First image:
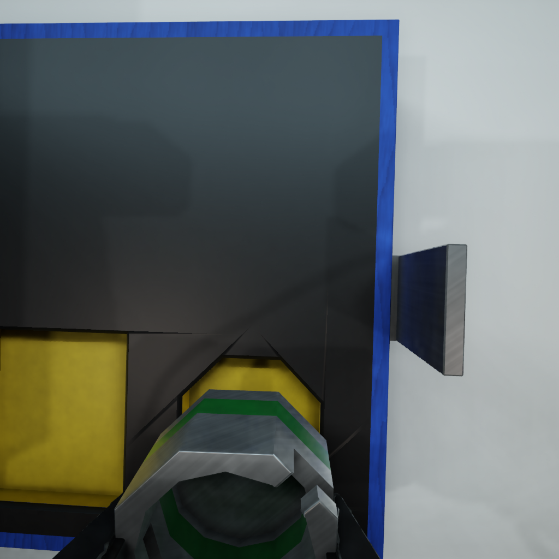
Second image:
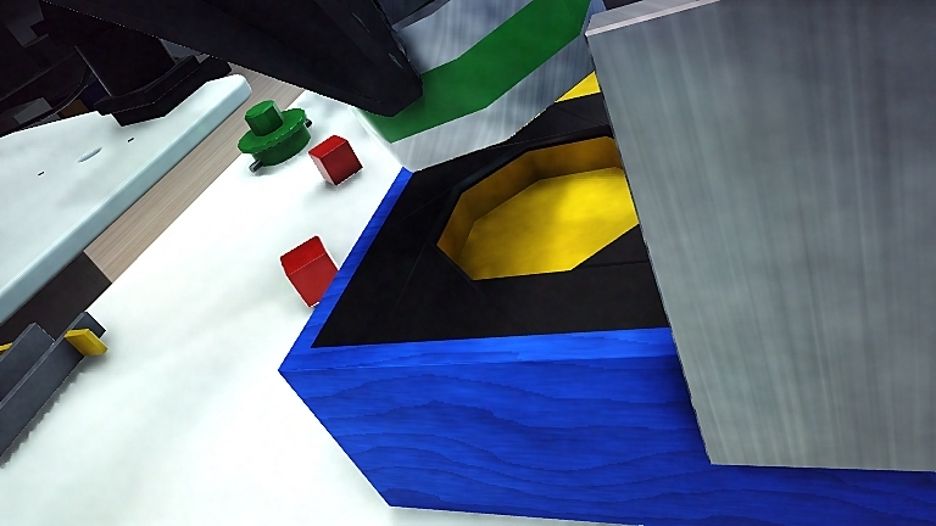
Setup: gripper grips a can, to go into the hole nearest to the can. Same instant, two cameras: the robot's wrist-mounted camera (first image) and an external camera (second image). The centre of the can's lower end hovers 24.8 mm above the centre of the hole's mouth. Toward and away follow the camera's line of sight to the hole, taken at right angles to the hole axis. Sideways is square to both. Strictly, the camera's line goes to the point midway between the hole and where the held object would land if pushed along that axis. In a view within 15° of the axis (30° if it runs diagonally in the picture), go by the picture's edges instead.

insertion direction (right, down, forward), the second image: [0.37, 0.74, 0.56]
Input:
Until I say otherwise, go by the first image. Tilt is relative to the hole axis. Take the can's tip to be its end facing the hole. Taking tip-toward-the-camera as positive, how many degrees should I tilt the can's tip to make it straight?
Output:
-6 degrees
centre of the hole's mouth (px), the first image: [248, 430]
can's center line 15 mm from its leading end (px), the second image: [445, 8]
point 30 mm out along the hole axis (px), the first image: [231, 472]
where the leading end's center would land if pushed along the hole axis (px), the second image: [535, 201]
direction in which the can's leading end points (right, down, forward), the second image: [0.49, 0.69, 0.53]
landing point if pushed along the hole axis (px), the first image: [254, 434]
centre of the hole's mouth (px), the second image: [543, 194]
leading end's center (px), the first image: [242, 468]
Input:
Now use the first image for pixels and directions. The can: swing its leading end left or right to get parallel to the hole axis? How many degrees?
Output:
right, 5 deg
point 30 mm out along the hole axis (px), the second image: [488, 52]
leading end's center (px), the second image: [489, 87]
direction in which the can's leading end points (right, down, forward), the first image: [0.03, -0.13, 0.99]
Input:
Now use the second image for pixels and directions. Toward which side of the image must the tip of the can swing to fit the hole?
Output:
Left
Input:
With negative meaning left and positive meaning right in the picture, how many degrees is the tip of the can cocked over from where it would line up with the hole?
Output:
8°
